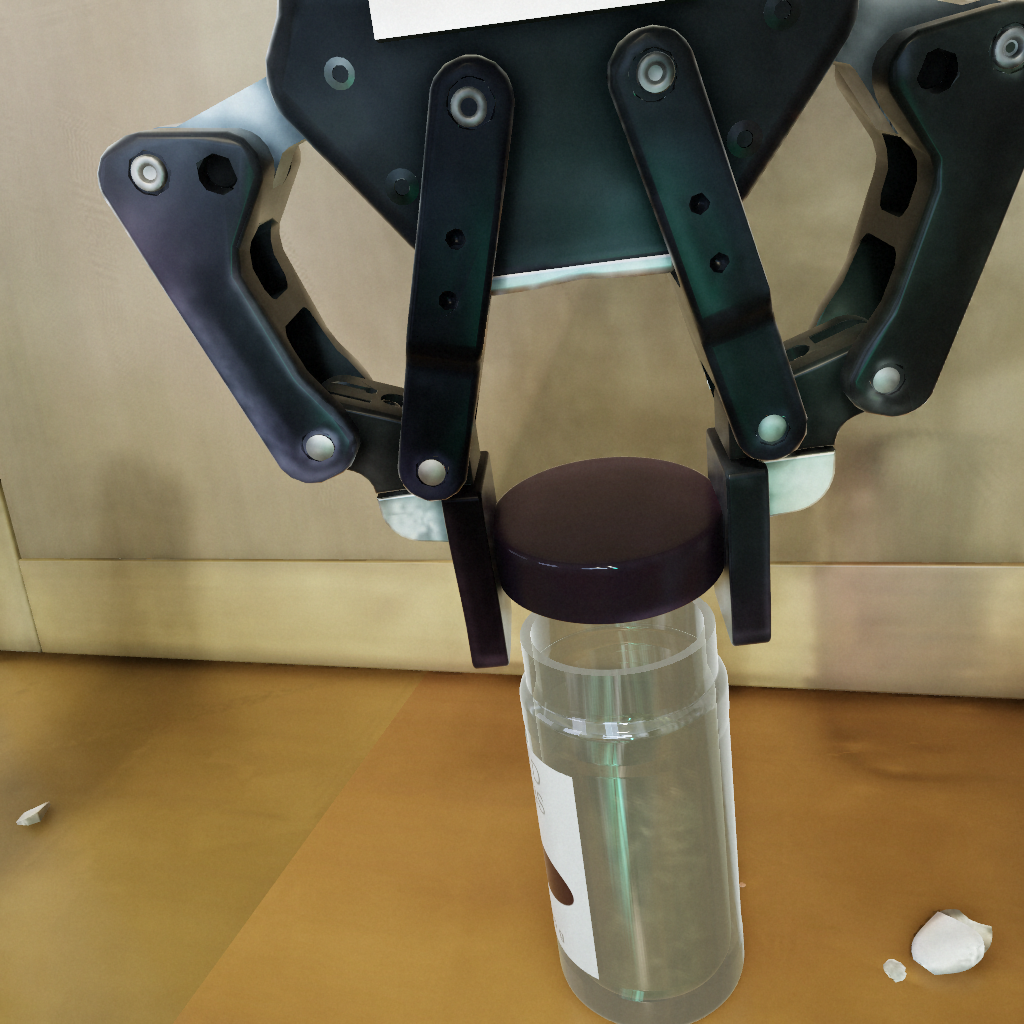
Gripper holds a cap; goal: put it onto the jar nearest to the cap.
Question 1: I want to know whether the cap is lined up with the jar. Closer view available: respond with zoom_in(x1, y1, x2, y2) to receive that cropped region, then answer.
zoom_in(510, 370, 860, 720)
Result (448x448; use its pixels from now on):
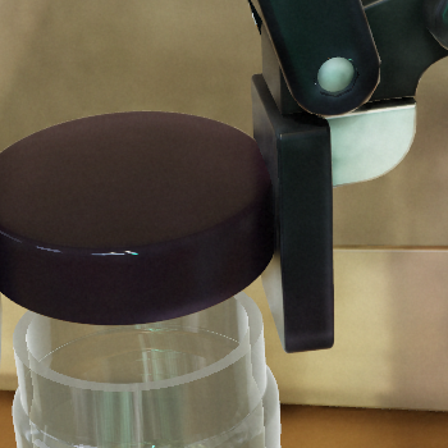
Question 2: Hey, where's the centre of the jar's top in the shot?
(135, 325)
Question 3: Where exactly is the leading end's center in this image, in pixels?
(127, 242)
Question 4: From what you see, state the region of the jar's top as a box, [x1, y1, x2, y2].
[12, 270, 262, 391]
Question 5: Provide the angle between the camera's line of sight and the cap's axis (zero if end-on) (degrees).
59°
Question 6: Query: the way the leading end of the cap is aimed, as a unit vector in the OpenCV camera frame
[0.13, 0.88, 0.46]
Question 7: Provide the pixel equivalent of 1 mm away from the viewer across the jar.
3.1
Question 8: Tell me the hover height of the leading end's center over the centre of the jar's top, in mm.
13 mm
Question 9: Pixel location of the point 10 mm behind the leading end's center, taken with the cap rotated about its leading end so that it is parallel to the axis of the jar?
(121, 181)
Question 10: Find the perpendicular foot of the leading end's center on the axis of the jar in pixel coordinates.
(127, 247)
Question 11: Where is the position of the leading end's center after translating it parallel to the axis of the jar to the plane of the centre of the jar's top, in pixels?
(135, 320)
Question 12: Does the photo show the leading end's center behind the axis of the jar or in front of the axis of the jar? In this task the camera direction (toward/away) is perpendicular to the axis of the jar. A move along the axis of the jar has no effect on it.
behind
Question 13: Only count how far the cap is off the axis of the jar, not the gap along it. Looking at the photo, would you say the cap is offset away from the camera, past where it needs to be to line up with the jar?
Yes
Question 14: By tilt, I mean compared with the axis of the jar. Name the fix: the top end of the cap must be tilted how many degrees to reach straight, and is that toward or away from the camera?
7 degrees away from the camera
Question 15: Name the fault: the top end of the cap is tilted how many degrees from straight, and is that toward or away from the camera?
7 degrees toward the camera
